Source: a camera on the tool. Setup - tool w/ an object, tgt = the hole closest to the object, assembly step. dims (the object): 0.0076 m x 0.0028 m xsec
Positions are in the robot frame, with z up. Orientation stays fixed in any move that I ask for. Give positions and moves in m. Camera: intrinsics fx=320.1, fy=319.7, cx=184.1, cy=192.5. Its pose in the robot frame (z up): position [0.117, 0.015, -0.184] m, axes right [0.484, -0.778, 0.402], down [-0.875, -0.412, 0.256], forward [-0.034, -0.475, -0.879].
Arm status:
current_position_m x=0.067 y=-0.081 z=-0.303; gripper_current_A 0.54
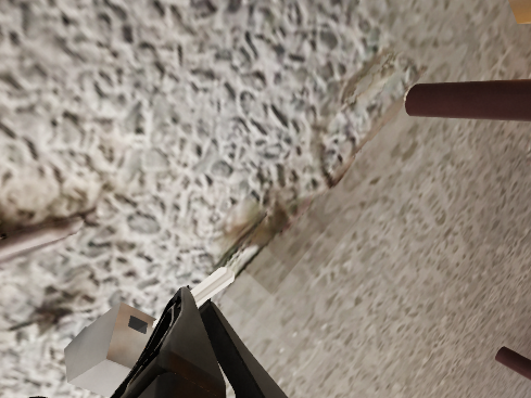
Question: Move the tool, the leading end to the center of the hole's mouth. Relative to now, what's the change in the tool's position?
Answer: x=-0.002 y=0.011 z=-0.001
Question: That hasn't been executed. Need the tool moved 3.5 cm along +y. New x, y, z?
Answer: x=0.067 y=-0.046 z=-0.303
